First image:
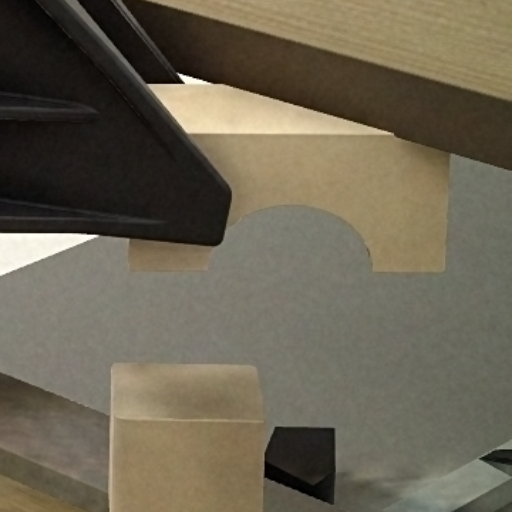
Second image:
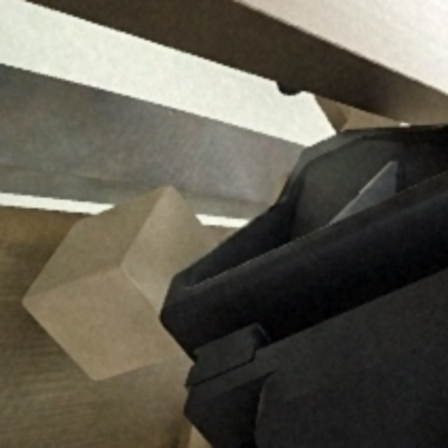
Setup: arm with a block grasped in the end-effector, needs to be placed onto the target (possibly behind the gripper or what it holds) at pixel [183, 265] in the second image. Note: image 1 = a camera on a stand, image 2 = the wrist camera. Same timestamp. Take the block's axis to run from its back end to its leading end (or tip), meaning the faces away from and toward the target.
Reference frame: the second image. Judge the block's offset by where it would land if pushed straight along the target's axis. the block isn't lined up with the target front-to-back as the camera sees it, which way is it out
back, away from the camera

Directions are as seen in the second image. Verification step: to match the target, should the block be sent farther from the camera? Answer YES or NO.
NO

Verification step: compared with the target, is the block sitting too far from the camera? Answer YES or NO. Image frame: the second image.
YES

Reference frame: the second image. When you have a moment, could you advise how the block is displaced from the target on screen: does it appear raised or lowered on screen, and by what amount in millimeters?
Raised, 6.2 mm

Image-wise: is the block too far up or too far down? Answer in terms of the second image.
Too far up

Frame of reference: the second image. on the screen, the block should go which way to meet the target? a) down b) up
a
